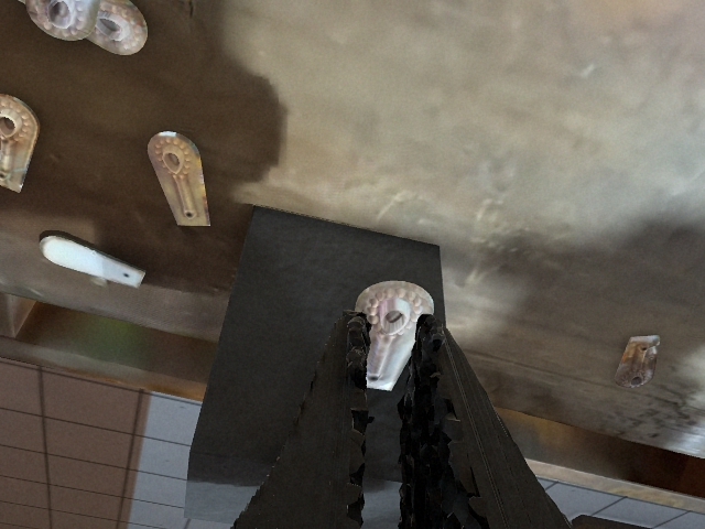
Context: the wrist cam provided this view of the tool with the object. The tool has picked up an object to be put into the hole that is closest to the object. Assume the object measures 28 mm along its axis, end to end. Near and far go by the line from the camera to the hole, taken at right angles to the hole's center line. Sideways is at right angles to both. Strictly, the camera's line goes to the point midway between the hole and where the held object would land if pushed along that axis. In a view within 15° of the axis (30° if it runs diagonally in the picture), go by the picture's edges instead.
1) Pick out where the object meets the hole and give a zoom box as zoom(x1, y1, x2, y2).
zoom(250, 260, 500, 510)
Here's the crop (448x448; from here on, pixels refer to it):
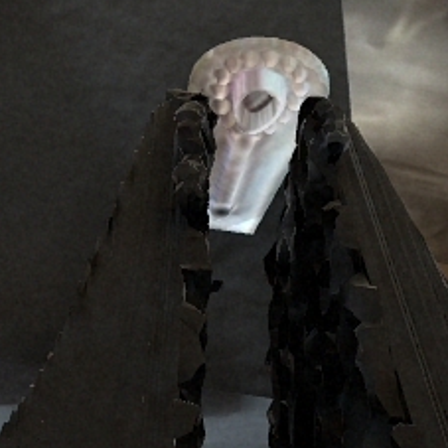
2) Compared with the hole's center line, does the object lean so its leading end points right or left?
Right
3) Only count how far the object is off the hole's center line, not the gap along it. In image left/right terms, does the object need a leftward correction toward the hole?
Yes
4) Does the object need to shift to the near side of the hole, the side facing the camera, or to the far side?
near
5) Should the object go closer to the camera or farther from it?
Closer
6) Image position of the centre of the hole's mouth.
(168, 284)
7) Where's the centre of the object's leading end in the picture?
(211, 225)
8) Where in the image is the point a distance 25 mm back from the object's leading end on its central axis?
(266, 67)
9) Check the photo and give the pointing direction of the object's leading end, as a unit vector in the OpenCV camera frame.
[-0.16, 0.68, 0.71]
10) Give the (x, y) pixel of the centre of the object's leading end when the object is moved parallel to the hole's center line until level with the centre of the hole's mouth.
(186, 276)
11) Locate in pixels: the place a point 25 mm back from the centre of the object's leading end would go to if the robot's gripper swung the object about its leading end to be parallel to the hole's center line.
(289, 72)
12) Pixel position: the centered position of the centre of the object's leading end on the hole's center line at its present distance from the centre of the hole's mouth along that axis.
(192, 233)
